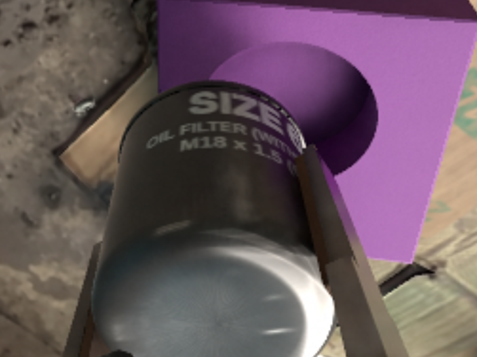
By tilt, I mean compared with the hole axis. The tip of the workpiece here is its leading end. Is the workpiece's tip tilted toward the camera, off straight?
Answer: No.

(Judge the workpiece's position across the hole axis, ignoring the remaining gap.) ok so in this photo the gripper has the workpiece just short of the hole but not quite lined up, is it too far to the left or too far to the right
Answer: too far to the left

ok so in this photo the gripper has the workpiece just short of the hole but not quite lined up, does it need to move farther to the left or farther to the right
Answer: farther to the right

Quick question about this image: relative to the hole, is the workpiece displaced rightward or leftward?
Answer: It's displaced leftward.

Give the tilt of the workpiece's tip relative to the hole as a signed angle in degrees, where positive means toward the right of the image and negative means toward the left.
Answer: -8°

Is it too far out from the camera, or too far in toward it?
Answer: Too far out from the camera, 3 mm.

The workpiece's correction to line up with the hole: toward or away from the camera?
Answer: Toward

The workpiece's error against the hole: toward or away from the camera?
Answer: Away
